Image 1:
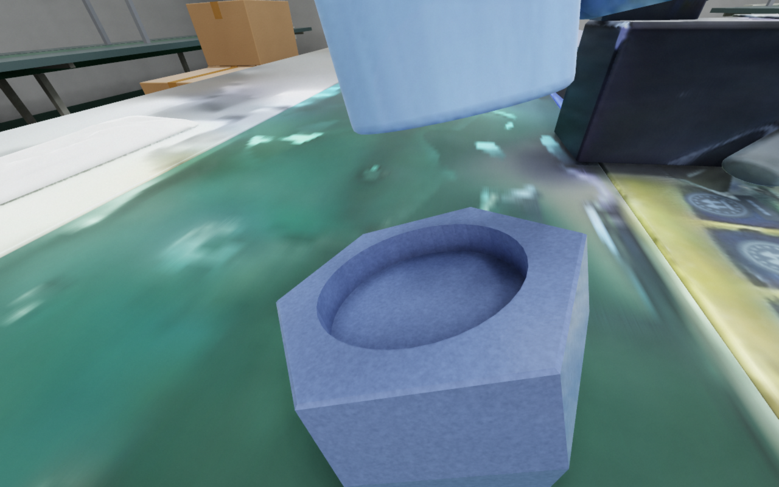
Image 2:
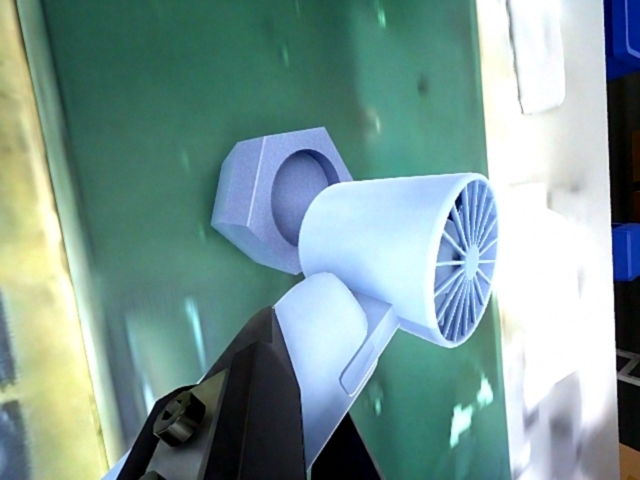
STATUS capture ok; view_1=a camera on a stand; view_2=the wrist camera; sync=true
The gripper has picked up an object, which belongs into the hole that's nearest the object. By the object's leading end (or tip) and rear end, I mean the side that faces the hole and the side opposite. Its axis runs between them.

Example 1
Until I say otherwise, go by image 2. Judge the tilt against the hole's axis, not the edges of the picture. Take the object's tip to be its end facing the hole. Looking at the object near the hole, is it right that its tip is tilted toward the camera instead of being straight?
No
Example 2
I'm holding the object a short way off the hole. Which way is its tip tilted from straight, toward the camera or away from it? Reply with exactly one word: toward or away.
away
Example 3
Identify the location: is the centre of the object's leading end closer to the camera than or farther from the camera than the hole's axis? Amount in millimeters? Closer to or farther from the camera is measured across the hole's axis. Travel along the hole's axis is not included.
Closer, 13.5 mm
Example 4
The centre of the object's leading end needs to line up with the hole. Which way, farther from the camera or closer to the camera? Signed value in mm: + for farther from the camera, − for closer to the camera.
13.5
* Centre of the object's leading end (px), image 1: (453, 108)
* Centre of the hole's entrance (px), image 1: (414, 270)
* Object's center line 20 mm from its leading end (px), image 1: (441, 11)
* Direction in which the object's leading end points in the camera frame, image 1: [0.22, 0.87, 0.44]
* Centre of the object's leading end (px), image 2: (342, 240)
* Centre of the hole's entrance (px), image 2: (311, 200)
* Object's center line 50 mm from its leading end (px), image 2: (454, 259)
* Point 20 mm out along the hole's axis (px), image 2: (337, 201)
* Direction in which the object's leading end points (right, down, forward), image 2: [-0.67, -0.12, 0.73]
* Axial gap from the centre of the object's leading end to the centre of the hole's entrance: 36.2 mm
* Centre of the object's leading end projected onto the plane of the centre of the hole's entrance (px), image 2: (290, 232)
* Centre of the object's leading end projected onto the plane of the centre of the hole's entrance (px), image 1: (478, 235)
